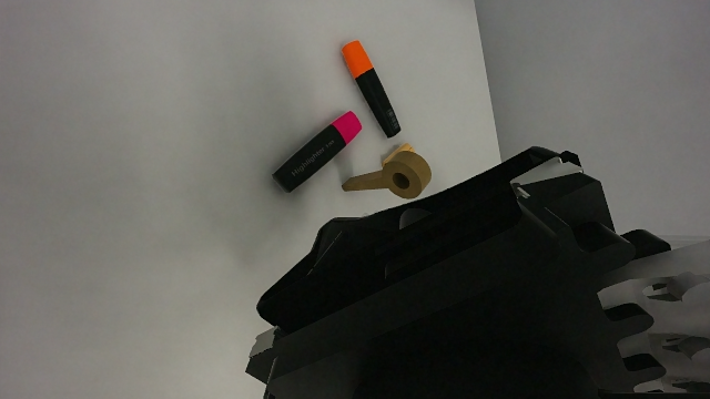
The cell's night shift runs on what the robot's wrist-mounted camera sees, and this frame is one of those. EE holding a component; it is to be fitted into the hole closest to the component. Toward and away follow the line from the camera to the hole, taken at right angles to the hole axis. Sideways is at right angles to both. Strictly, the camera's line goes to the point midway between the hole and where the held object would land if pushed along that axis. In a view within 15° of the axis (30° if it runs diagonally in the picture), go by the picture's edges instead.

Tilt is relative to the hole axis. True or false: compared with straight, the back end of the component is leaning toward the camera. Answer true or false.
false
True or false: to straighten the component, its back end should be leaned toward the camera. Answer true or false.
true
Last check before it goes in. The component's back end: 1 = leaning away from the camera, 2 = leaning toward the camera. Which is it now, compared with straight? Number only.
1
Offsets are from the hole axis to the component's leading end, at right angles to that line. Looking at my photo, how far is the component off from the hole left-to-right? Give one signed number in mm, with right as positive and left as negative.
+2.4 mm
